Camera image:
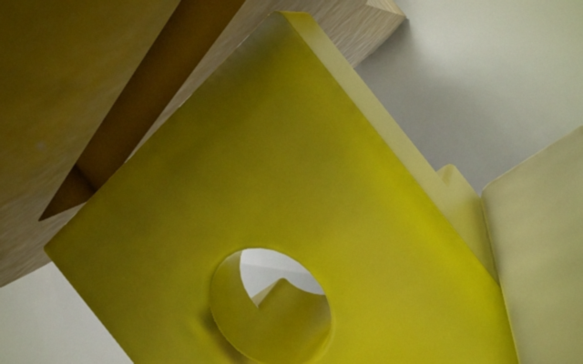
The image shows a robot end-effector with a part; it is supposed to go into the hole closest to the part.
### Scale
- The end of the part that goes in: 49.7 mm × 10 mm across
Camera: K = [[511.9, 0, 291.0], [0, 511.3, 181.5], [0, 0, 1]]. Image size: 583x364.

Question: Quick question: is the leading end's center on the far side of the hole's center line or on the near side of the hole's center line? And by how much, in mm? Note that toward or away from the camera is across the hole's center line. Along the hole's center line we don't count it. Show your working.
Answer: Leading end at (160, 141), hole at (136, 113)
Gap along the axis ≈ 5.8 mm
Pushed straight in, it lands at (134, 106)
Its miss has a component of 7.1 px to the near side
Scale that way ≈ 2.72 px/mm
Offset = 7.1 / 2.72 = 2.6 mm
Final answer: 2.6 mm to the near side

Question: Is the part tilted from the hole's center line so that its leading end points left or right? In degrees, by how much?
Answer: 1° left

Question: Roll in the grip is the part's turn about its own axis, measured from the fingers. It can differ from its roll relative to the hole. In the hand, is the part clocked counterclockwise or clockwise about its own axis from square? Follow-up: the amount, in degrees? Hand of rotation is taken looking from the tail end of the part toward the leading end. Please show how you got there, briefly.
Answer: Across its leading end, its midline runs from (65, 236) to (292, 7)
Square in the fingers, that would run from (64, 237) to (293, 7)
So it's rolled about 0°
Final answer: 0°

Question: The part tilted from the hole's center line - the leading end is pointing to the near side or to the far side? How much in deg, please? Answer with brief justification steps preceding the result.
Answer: Leading end at (160, 141)
30 mm back along its center line: (302, 319)
If it were straight, that would be at (301, 323)
The difference has a component of 2.6 px to the far side
At about 1.17 px/mm, that's 2.6 / 1.17 = 2.2 mm
Its tail end leans asin(2.2 / 30) = 4° that way, so its leading end points to the near side
Final answer: 4° to the near side

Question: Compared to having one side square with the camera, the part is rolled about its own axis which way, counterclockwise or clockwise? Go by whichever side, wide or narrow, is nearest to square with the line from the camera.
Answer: Counterclockwise

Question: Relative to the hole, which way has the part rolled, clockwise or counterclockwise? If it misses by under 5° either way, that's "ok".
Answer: Clockwise

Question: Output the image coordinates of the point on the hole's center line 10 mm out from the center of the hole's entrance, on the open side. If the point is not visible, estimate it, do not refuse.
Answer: (180, 170)

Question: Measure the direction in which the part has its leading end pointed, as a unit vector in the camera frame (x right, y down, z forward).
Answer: [-0.62, -0.78, 0.00]

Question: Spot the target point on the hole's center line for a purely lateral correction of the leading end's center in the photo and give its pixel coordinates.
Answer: (162, 146)

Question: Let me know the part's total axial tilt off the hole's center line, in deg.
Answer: 4
